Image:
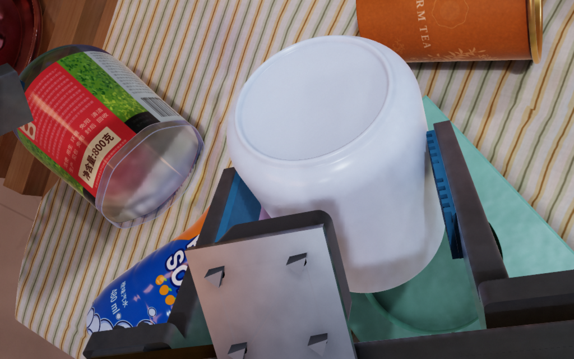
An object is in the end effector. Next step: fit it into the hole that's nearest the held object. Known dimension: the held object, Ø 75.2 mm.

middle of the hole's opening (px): [425, 260]
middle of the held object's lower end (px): [367, 221]
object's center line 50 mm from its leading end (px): [343, 167]
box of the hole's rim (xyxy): [356, 189, 503, 334]
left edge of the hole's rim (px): [355, 259]
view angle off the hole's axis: 7.7°
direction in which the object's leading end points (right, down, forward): [0.34, 0.52, 0.78]
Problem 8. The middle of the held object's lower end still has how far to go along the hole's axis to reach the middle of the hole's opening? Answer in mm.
Can't tell exactly from nearly end-on: about 20 to 49 mm. A side view would help.
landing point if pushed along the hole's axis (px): [381, 223]
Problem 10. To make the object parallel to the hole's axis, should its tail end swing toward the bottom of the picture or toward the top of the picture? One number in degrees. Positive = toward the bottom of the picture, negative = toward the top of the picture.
+24.7
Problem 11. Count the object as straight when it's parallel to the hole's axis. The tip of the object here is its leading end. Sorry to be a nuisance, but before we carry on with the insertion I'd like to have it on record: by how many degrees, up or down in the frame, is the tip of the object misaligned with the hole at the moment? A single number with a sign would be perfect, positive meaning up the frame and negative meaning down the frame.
-24.7°
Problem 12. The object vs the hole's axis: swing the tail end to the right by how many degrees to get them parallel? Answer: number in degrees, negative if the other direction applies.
-1.1
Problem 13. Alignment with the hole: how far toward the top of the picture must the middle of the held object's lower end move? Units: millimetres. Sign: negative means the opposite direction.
-20.4
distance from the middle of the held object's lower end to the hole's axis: 31.0 mm
